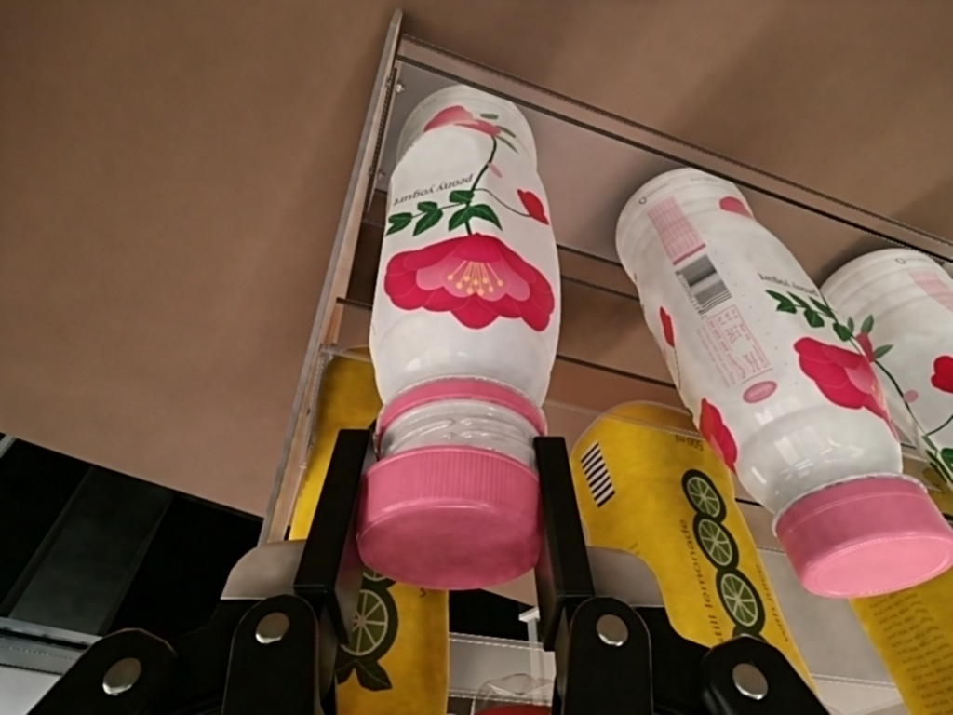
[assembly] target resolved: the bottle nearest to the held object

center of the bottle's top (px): (460, 492)
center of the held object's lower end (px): (452, 500)
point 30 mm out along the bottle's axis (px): (458, 638)
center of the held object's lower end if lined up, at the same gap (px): (460, 502)
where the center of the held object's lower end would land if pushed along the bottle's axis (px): (452, 491)
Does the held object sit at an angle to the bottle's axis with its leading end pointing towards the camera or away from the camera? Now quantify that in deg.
1.3° towards
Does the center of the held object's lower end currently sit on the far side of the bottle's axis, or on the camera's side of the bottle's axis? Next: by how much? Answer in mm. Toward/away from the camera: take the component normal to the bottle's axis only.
0.6 mm to the camera's side
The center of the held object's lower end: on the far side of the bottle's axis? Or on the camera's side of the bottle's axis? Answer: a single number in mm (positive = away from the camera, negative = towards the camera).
-0.6
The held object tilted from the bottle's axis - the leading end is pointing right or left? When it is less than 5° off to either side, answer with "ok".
ok
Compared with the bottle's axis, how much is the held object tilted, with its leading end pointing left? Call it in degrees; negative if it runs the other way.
-0.5
